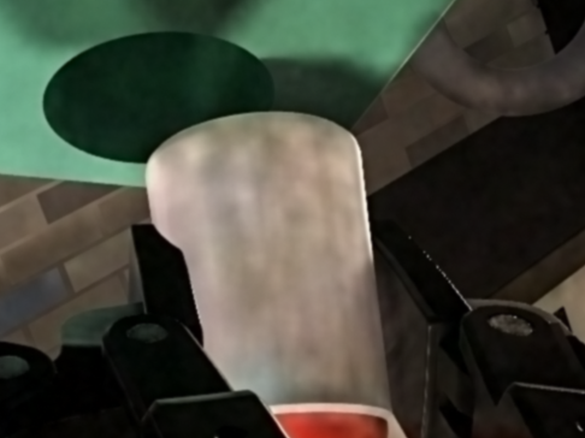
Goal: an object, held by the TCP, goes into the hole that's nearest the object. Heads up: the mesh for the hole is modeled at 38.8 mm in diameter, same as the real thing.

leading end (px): (249, 154)
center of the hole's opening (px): (157, 103)
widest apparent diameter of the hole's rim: 231 px
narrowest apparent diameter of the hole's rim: 131 px
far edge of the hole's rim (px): (167, 162)
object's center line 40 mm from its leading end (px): (280, 390)
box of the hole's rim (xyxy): [43, 32, 274, 163]
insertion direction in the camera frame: [0.00, -0.83, 0.55]
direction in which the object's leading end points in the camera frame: [-0.03, -0.89, 0.45]
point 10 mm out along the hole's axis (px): (161, 154)
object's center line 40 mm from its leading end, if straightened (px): (279, 382)
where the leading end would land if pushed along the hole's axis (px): (245, 125)
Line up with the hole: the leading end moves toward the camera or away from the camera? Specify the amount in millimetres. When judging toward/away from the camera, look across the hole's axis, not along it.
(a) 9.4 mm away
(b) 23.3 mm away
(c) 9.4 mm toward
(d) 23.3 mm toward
c
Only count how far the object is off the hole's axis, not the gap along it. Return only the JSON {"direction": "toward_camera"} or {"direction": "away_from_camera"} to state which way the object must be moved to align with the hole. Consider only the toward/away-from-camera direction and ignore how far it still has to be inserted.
{"direction": "toward_camera"}
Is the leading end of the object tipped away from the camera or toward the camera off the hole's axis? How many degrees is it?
toward, 7.2°
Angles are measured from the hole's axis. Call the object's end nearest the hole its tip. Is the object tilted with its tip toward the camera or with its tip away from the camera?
It's tilted 7.2° with its tip toward the camera.
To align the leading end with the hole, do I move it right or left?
left
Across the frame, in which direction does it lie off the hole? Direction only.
right
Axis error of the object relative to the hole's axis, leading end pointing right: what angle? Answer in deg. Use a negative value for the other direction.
-0.3
